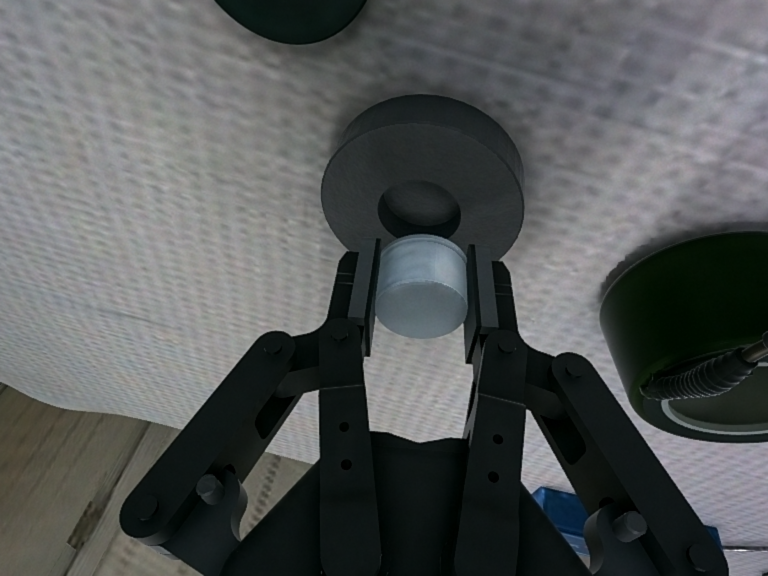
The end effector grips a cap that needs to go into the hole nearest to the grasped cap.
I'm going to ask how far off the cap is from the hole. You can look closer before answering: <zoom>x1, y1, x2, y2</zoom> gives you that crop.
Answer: <zoom>310, 130, 530, 350</zoom>
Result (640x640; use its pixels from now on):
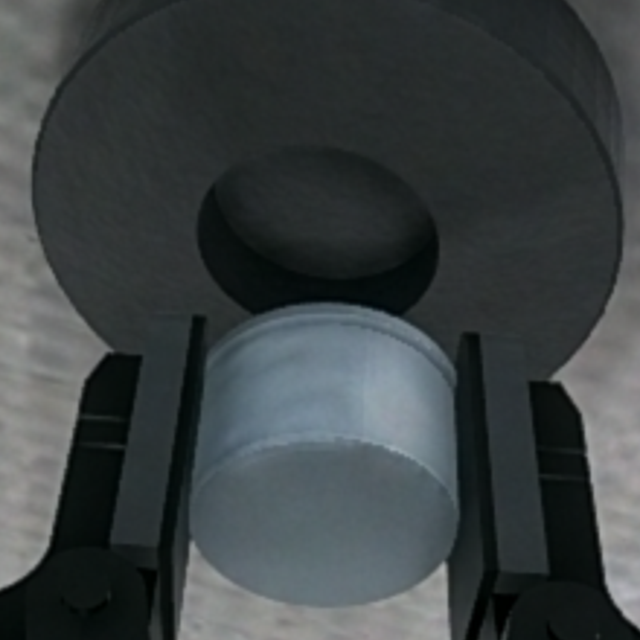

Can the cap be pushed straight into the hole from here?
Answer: No. Swing the cap's rear end 6° left and 2° away from the camera, pivoting on its leading end. Move the cap 6 mm left and 1 mm away from the camera. Then guide it straight in.
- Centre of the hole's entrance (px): [316, 246]
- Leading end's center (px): [326, 401]
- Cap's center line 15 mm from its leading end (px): [323, 490]
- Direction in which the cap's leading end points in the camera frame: [0.08, -0.74, 0.66]
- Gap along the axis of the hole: 30 mm
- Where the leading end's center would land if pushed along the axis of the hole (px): [355, 249]
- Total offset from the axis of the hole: 6 mm
